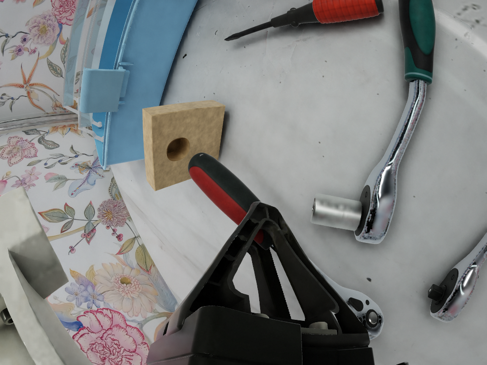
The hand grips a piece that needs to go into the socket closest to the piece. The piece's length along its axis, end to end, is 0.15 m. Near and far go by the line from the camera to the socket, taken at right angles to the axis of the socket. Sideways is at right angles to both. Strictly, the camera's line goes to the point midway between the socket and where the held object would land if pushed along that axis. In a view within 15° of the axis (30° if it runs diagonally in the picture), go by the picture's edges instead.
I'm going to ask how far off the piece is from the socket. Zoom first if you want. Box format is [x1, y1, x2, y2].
[110, 80, 280, 250]
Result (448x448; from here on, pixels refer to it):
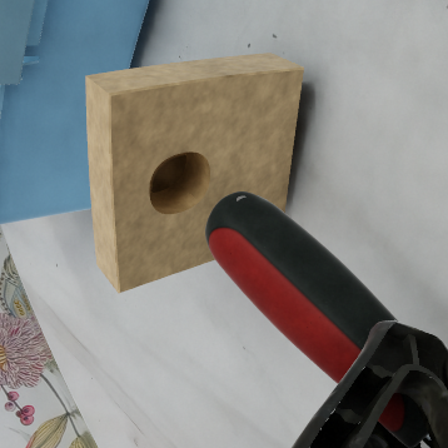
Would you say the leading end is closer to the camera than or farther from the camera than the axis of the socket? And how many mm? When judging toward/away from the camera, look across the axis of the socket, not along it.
Closer, 13 mm
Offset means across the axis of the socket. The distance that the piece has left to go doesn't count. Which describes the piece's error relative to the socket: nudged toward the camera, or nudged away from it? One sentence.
It's nudged toward the camera.
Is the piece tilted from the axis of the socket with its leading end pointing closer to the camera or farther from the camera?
Closer
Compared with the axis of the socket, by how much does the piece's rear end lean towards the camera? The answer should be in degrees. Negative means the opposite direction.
-16
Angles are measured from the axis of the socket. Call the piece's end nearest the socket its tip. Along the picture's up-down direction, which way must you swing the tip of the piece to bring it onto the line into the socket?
Downward
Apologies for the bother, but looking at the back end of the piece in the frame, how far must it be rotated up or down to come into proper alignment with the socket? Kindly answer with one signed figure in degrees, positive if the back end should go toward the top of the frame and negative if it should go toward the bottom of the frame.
+5°
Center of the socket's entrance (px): x=180, y=183
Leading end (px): x=222, y=209
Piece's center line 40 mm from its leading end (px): x=340, y=329
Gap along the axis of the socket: 34 mm
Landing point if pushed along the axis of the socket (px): x=157, y=155
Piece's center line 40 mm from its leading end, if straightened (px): x=336, y=303
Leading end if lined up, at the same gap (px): x=245, y=238
